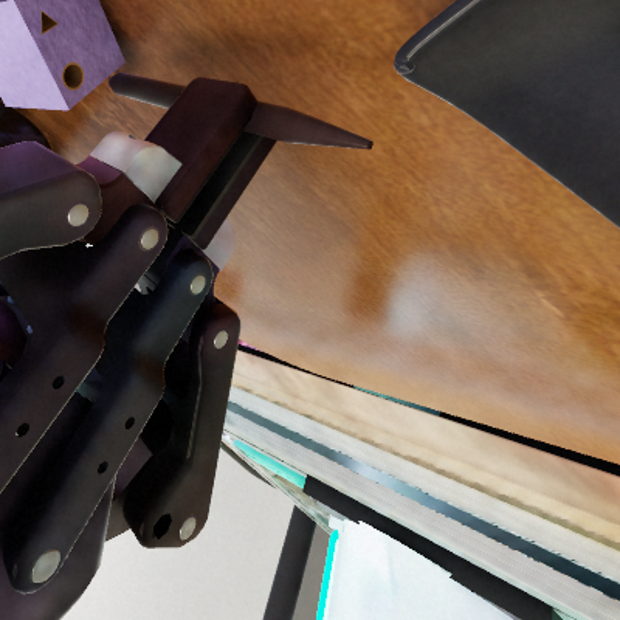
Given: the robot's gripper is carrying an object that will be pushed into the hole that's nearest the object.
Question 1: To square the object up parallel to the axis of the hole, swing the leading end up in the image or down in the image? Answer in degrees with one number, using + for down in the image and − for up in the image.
+7

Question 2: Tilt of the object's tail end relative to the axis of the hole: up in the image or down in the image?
Down

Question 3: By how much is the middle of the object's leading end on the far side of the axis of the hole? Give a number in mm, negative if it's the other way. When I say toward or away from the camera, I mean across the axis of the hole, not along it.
+6.6

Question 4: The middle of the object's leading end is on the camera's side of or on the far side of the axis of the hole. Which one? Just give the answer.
Far side

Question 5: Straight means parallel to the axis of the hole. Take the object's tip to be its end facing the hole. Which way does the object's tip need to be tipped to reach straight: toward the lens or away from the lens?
Toward the lens, by 13°.
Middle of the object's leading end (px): (114, 82)
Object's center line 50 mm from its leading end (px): (200, 103)
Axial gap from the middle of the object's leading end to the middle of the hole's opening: 16.9 mm
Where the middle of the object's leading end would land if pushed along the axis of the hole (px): (85, 82)
